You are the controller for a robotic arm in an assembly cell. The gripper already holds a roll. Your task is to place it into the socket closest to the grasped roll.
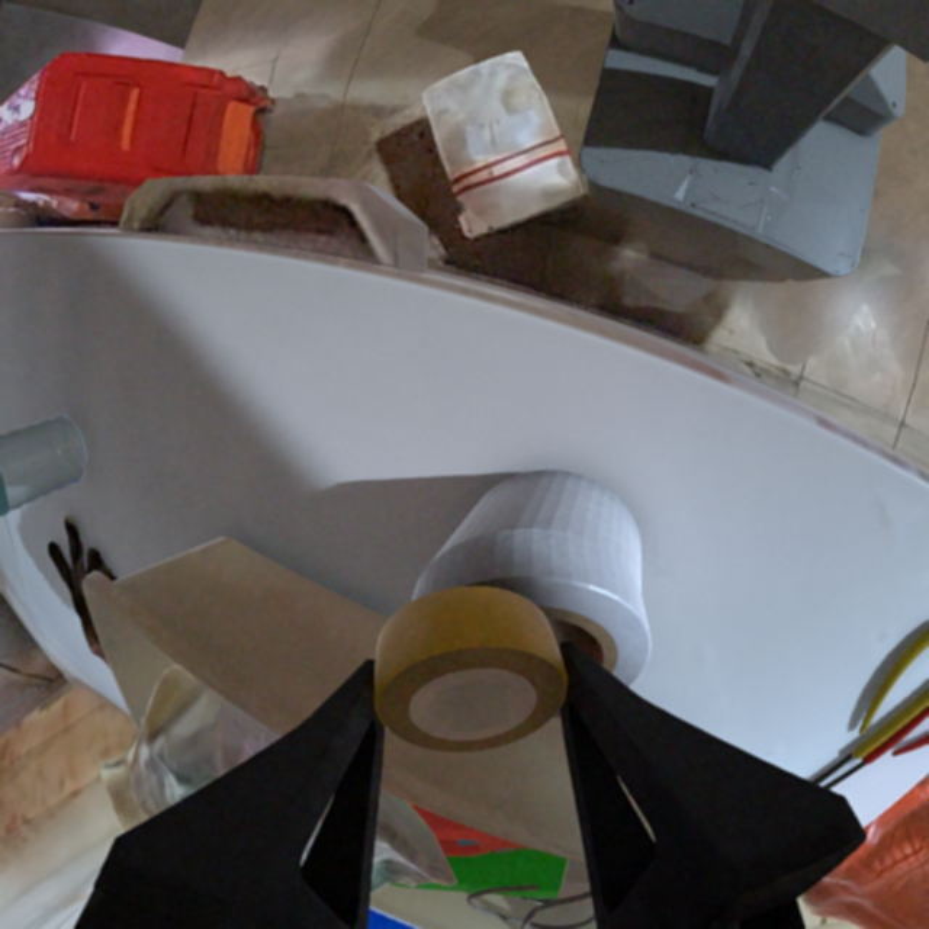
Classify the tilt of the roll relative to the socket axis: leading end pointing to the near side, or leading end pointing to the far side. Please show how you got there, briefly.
If it were straight, the roll would be seen about 54° from end-on
It's seen about 48° from end-on
Its rear end leans 54 - 48 = 6° to the near side, so its leading end points to the far side
Final answer: Far side
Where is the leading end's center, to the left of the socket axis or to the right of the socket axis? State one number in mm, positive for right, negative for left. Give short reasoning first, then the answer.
Leading end at (464, 648), socket at (526, 664)
Gap along the axis ≈ 8.1 mm
Pushed straight in, it lands at (467, 623)
Its miss has a component of 60.9 px left
Scale that way ≈ 3.7 px/mm
Offset = 60.9 / 3.7 = 16.5 mm
Final answer: -16.5
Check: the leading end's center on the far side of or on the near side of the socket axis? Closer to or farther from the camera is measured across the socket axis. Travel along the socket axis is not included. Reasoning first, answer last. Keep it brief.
Leading end at (464, 648), socket at (526, 664)
Gap along the axis ≈ 8.1 mm
Pushed straight in, it lands at (467, 623)
Its miss has a component of 38.0 px to the near side
Scale that way ≈ 2.15 px/mm
Offset = 38.0 / 2.15 = 17.7 mm
Final answer: Near side
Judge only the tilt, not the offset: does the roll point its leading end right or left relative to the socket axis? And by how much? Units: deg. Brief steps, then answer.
Leading end at (464, 648)
10 mm back along its center line: (469, 679)
If it were straight, that would be at (460, 681)
The difference has a component of 8.8 px right
At about 4.32 px/mm, that's 8.8 / 4.32 = 2.0 mm
Its rear end leans asin(2.0 / 10) = 12° that way, so its leading end points left
Final answer: 12° left
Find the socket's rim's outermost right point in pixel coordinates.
(602, 665)
